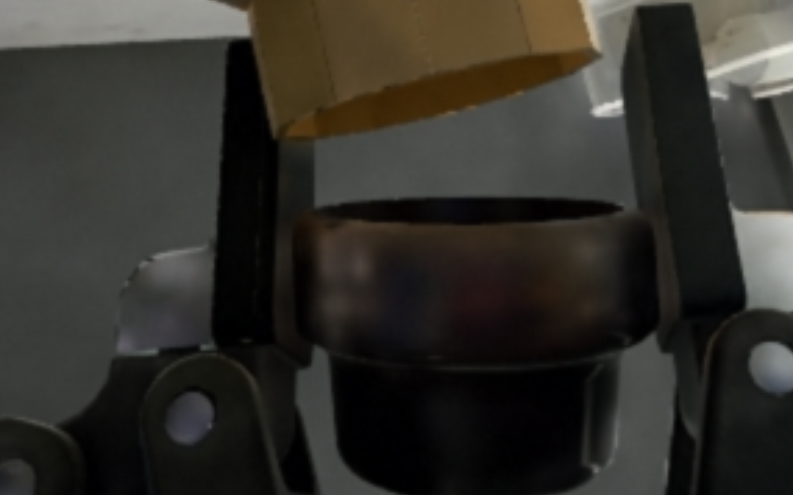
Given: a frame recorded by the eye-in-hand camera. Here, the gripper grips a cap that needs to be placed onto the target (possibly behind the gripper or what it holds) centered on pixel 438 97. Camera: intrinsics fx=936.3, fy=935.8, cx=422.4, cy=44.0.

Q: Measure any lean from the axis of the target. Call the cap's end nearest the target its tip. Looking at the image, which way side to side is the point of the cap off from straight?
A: Right

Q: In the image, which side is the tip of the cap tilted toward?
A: Right

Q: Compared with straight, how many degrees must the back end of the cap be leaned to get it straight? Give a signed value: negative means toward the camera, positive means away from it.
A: -5°

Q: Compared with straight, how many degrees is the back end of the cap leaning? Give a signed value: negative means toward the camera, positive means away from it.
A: +5°

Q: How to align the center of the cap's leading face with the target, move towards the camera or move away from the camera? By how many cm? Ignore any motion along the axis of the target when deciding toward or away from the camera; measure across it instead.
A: Hard to tell from this view: probably between 1.80 cm towards and 0.60 cm towards. A closer look or another angle would help.

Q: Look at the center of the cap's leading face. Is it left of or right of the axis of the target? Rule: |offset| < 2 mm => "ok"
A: ok
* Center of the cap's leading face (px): x=469, y=207
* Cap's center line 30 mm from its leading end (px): x=473, y=449
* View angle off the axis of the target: 83°
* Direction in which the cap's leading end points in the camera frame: [-0.01, -1.00, 0.08]
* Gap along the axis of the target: 1.28 cm
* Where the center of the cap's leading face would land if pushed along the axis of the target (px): x=445, y=110
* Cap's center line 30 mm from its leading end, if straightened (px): x=530, y=449
